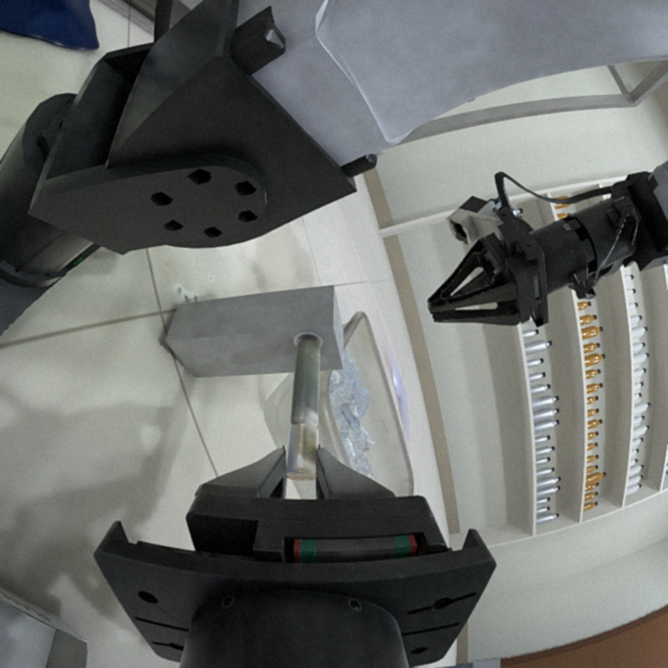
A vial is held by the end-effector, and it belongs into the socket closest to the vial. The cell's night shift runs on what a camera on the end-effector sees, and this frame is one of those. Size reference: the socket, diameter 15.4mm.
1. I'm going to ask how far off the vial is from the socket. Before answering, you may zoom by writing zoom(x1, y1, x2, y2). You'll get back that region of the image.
zoom(260, 310, 370, 420)
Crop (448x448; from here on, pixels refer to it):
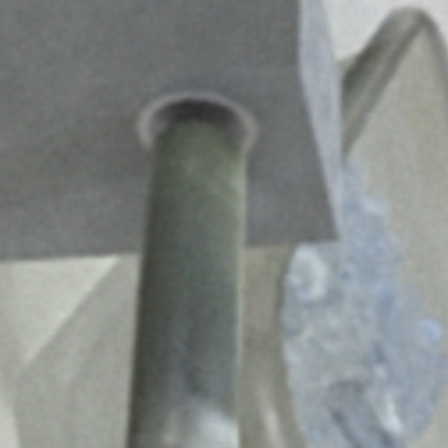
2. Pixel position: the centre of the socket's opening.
(197, 130)
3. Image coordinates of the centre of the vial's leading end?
(197, 148)
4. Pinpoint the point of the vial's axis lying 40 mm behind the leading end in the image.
(184, 379)
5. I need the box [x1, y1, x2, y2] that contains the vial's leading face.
[150, 117, 245, 177]
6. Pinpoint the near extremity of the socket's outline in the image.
(199, 98)
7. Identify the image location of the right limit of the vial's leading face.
(246, 151)
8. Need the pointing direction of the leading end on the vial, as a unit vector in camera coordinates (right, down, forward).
[0.00, -0.75, 0.66]
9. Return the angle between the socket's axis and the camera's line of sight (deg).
52 degrees
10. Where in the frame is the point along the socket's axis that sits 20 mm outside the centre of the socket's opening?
(189, 238)
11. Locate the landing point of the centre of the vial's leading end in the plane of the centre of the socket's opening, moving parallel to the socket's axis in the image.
(199, 122)
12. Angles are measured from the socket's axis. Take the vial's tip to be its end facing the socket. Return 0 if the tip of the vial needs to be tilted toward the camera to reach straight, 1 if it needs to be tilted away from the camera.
0
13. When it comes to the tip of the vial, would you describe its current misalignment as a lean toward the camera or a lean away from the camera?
Away
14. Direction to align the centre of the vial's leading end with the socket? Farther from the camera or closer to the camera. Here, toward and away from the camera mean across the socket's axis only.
farther
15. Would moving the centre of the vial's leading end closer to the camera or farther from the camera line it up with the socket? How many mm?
farther, 2 mm
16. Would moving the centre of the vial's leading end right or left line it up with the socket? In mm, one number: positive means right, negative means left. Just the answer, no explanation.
0
